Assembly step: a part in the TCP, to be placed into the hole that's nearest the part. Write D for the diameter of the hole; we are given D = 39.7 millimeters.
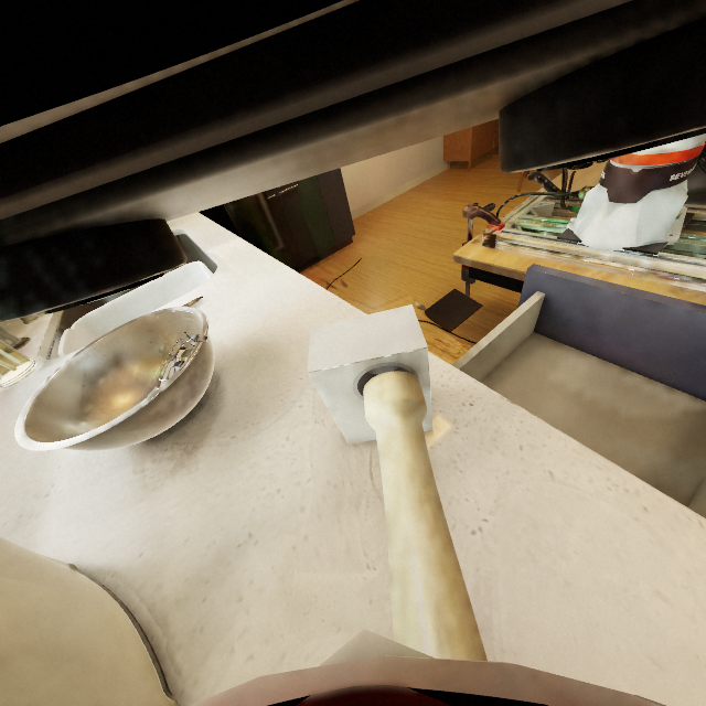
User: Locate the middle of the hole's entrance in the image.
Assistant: (385, 384)
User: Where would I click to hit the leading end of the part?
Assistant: (391, 386)
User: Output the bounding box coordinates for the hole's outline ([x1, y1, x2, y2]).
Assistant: [357, 365, 413, 401]
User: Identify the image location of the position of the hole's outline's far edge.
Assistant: (388, 400)
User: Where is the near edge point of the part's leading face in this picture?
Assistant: (388, 370)
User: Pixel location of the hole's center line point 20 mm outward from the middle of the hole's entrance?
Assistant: (390, 409)
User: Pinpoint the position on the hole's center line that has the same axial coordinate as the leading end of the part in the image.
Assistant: (386, 389)
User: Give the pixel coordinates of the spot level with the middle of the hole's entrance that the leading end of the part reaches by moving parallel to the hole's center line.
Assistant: (390, 382)
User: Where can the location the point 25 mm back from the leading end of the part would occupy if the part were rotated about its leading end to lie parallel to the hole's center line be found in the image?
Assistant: (397, 418)
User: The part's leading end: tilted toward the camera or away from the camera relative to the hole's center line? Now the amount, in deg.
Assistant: toward, 4°
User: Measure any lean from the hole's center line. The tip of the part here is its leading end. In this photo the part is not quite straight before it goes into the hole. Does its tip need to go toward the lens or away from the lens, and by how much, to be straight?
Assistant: Away from the lens, 4°
